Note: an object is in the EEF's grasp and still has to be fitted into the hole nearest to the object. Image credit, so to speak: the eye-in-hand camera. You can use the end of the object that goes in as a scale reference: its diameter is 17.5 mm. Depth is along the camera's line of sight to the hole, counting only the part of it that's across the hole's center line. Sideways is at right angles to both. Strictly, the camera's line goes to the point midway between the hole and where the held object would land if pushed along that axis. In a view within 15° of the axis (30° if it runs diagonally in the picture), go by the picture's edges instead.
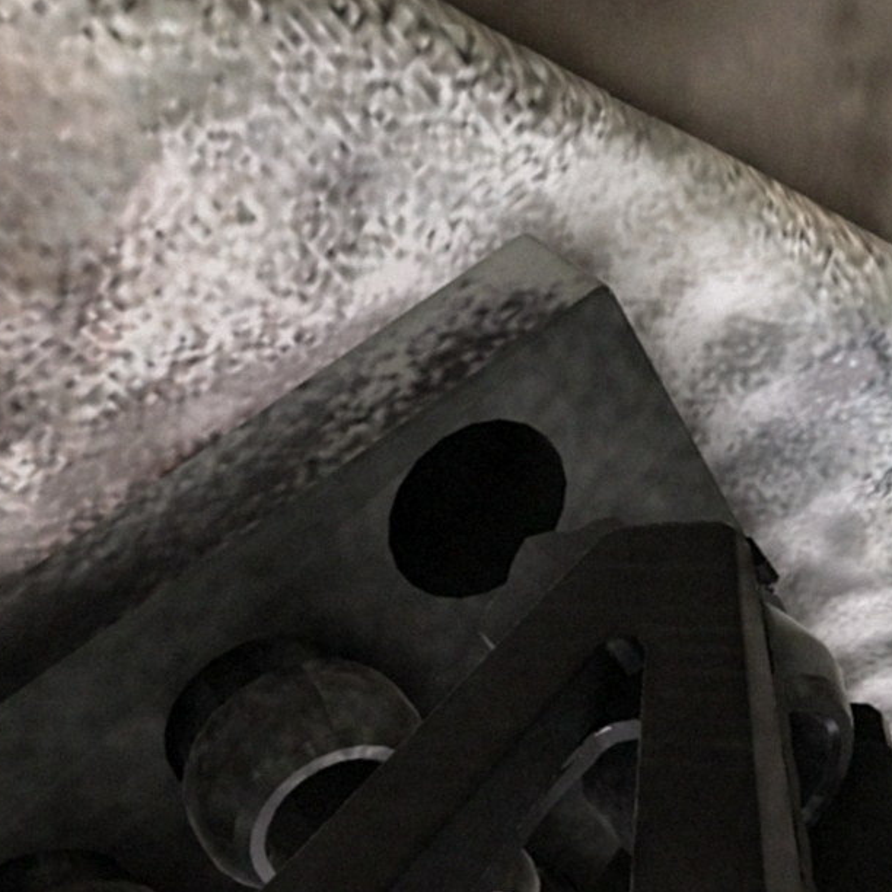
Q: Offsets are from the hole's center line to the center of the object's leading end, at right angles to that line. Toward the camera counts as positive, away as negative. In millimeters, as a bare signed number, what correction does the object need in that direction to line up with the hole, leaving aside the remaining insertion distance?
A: 2
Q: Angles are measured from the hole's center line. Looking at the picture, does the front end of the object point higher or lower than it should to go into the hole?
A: lower
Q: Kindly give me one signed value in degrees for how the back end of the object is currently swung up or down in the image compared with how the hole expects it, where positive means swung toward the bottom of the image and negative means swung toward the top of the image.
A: -1.5°
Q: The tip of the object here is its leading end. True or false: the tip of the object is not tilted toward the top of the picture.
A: True
